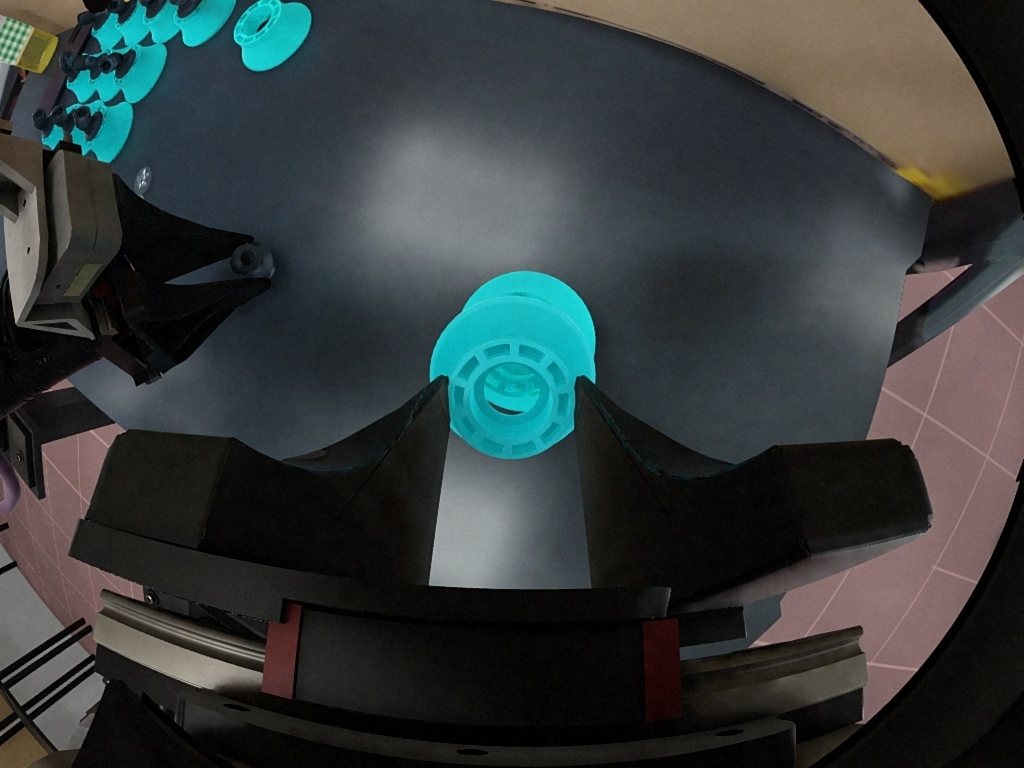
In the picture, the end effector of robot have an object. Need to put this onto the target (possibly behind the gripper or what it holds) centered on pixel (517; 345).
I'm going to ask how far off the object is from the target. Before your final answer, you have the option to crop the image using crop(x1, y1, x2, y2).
crop(400, 230, 670, 500)
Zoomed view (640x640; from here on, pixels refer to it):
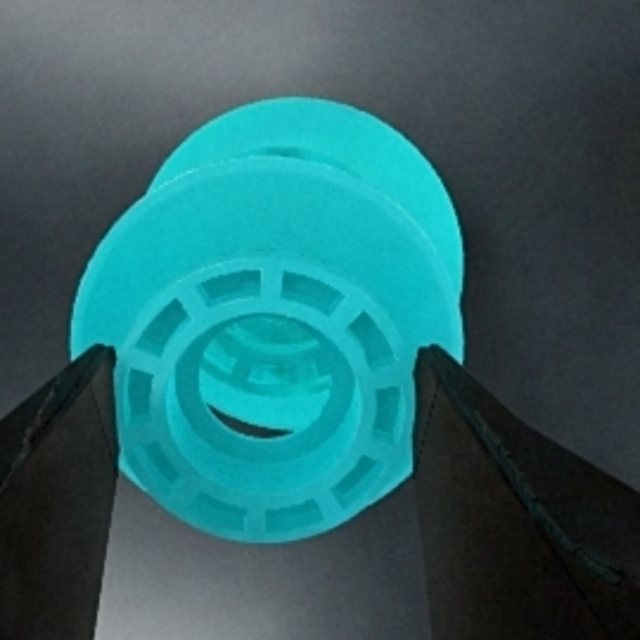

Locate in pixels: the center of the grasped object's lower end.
(266, 352)

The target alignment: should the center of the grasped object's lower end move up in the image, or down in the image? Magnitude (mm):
up, 12 mm

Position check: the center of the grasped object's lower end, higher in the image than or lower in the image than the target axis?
lower

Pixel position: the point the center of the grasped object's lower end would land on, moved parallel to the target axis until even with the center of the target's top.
(272, 346)

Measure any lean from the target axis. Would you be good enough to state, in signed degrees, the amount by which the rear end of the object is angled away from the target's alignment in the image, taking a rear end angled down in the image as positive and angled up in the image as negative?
+9.9°

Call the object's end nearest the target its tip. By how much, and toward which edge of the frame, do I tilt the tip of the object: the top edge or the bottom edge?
9.9° toward the bottom edge

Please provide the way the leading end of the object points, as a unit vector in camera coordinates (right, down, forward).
[0.02, -0.31, 0.95]

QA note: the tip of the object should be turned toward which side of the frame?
Right

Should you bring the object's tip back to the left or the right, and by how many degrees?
The right, 6.4°

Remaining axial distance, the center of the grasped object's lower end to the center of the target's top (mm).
Can't tell exactly when looking along the axis: about 0 to 15 mm. A look from the side would help.

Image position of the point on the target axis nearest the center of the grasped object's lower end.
(273, 275)

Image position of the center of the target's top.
(279, 273)

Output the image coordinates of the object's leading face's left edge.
(72, 355)
